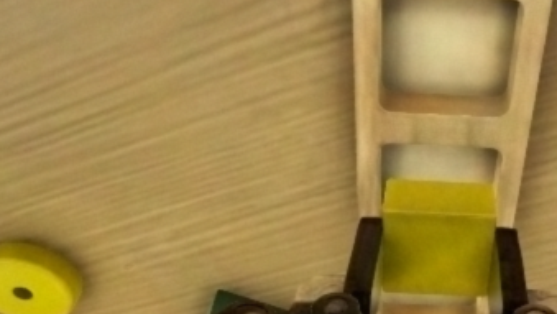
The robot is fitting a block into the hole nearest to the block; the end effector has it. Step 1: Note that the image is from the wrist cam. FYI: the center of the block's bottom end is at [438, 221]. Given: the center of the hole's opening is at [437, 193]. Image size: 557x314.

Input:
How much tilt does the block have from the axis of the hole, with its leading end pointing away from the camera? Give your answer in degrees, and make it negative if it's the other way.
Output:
6
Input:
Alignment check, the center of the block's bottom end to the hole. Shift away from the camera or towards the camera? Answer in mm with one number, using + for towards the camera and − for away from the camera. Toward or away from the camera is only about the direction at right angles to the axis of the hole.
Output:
-5.2
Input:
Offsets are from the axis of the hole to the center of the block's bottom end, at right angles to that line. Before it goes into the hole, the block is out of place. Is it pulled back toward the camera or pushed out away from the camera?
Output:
Pulled back
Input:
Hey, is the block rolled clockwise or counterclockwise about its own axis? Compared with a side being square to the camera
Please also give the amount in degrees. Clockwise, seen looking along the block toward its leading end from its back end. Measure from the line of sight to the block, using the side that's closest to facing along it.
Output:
Clockwise, 1°
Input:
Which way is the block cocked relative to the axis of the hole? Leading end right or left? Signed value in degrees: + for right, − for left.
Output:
1
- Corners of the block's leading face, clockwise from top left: [386, 177], [494, 182], [485, 262], [386, 257]
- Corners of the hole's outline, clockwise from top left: [378, 142], [504, 149], [490, 237], [378, 232]
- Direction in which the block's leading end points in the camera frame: [0.01, -0.57, 0.82]
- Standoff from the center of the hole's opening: 19.5 mm
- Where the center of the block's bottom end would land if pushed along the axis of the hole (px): [438, 181]
